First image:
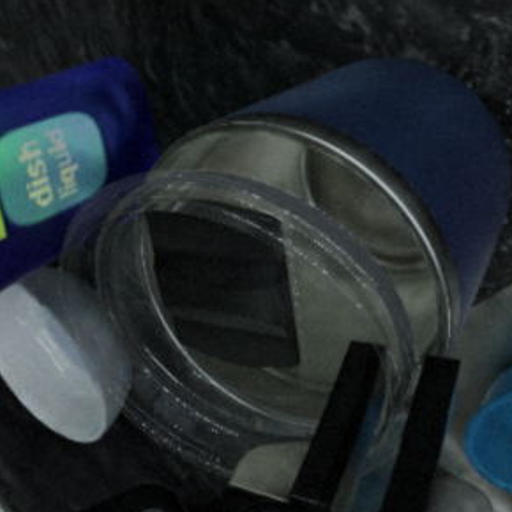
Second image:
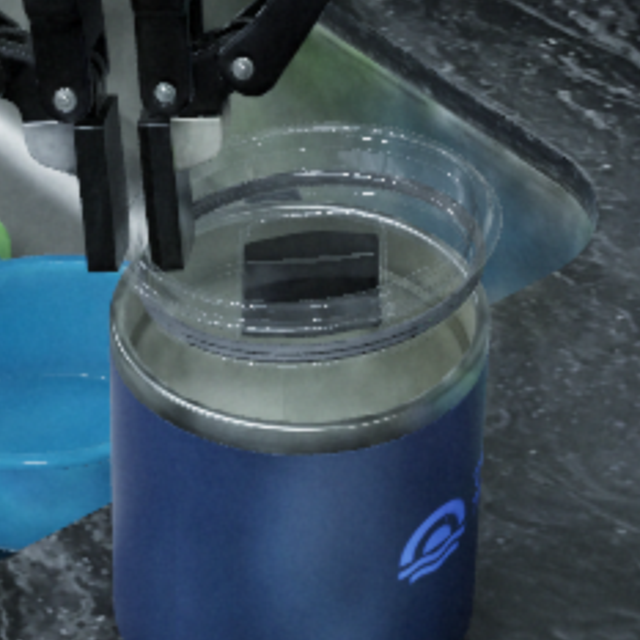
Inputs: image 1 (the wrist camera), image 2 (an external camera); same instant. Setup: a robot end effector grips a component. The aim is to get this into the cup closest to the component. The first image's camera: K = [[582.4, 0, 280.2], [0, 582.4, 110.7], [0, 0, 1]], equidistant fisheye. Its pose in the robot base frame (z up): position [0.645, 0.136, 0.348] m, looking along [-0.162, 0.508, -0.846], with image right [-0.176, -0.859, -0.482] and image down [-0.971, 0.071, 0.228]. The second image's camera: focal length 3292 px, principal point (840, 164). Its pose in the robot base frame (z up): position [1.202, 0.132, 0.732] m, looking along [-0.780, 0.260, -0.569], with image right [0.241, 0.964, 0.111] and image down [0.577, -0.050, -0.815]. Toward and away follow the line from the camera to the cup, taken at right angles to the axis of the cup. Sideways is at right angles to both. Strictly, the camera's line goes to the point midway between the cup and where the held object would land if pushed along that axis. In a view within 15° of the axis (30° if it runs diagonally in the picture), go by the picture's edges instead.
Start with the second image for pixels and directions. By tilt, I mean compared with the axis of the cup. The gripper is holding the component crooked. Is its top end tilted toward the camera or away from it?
away
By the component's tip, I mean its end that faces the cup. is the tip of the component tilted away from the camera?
no
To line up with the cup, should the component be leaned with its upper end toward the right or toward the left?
Its upper end should be leaned toward the right.
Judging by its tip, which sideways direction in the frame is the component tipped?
Right
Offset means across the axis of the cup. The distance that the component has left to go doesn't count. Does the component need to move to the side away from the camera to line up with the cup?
No
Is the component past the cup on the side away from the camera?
Yes
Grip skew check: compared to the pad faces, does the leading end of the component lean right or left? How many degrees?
Left, 1°
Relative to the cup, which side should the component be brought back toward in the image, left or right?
Left
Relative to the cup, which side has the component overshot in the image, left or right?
Right
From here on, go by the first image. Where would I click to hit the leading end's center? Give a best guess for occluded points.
(247, 319)
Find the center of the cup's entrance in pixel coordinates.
(270, 298)
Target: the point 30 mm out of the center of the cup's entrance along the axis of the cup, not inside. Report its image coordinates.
(198, 365)
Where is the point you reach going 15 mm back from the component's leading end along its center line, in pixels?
(218, 359)
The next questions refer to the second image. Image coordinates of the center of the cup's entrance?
(301, 308)
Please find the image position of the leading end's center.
(314, 278)
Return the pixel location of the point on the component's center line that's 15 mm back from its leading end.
(308, 224)
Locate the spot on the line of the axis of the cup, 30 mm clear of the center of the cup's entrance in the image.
(303, 206)
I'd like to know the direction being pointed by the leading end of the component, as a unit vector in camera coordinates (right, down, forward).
[0.00, 0.86, 0.50]
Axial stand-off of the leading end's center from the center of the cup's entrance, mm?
6.8 mm
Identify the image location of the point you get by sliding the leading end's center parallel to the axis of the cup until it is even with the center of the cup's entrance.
(313, 300)
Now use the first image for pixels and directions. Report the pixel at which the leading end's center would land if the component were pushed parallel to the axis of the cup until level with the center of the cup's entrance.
(261, 306)
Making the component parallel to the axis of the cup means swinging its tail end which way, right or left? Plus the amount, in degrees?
Left, 8°
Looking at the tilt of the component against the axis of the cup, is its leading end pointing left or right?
Left
